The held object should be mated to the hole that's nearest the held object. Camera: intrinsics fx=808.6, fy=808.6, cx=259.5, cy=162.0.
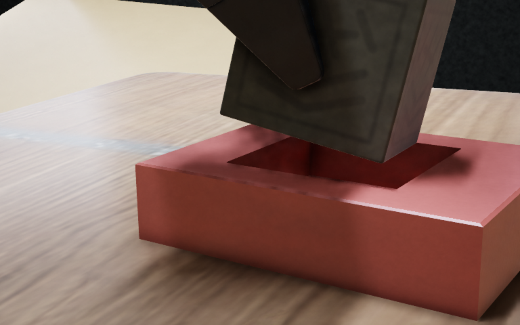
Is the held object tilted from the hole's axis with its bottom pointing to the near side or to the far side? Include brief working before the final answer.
If it were straight, the held object would be seen about 77° from end-on
It's seen about 80° from end-on
Its upper end leans 80 - 77 = 3° to the far side, so its bottom points to the near side
Answer: Near side

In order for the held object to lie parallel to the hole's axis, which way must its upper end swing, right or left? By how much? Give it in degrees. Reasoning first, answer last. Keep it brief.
Bottom at [322, 130]
30 mm back along its center line: [344, 43]
If it were straight, that would be at [323, 41]
The difference has a component of 20.7 px right
At about 3.03 px/mm, that's 20.7 / 3.03 = 6.8 mm
Its upper end leans asin(6.8 / 30) = 13° that way, so its bottom points left
Answer: 13 degrees left

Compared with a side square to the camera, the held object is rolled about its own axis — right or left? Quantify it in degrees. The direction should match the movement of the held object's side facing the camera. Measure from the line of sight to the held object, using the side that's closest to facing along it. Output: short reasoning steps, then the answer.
Across its bottom, its midline runs from [249, 108] to [401, 153]
Square to the camera, that would run from [243, 110] to [403, 149]
So it's rolled about 16° left
Answer: 16 degrees left

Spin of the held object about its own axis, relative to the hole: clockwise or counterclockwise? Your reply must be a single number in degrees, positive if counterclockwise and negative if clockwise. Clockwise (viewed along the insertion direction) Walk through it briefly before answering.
Across its bottom, its midline runs from [249, 108] to [401, 153]
Matched to the hole, that would run from [256, 107] to [396, 155]
So it's rolled about 10° counterclockwise
Answer: 10
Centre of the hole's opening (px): [346, 155]
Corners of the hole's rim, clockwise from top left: [225, 162], [310, 128], [461, 148], [394, 190]
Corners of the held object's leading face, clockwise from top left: [218, 114], [275, 102], [416, 143], [382, 164]
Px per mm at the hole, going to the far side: 0.8
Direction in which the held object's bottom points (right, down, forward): [-0.22, 0.95, 0.24]
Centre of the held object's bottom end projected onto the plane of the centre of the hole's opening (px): [322, 153]
